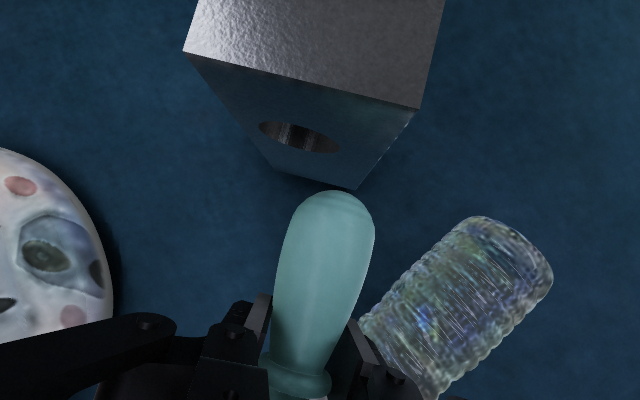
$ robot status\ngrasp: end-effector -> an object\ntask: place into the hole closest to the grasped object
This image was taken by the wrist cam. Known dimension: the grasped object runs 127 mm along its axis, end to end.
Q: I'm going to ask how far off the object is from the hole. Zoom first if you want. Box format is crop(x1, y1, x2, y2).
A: crop(250, 10, 640, 400)
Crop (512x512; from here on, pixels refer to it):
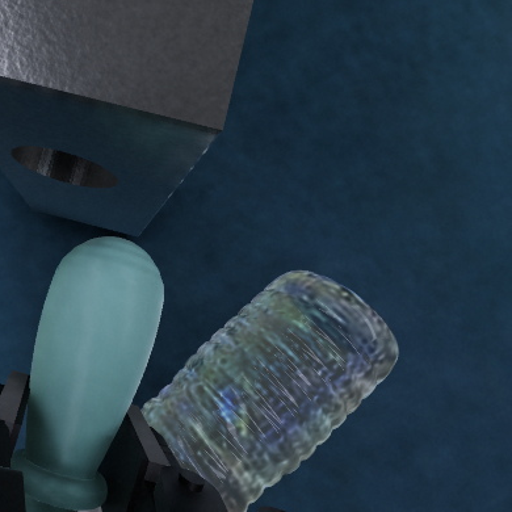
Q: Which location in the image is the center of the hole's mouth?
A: [64, 169]
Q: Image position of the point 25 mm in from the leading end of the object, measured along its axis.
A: [99, 322]
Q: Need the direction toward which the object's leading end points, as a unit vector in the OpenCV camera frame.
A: [0.26, -0.93, 0.24]
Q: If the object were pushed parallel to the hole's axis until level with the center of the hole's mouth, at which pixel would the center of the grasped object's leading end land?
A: [135, 186]
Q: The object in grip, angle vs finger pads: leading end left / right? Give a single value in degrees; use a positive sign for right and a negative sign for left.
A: -0.8
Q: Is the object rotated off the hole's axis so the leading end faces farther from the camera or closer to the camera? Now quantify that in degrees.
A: 8.5° farther
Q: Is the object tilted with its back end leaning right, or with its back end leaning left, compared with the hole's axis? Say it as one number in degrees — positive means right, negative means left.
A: -1.2
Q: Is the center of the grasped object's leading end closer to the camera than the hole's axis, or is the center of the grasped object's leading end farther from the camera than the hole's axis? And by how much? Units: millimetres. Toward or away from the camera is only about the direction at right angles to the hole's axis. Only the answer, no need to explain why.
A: 2.3 mm closer
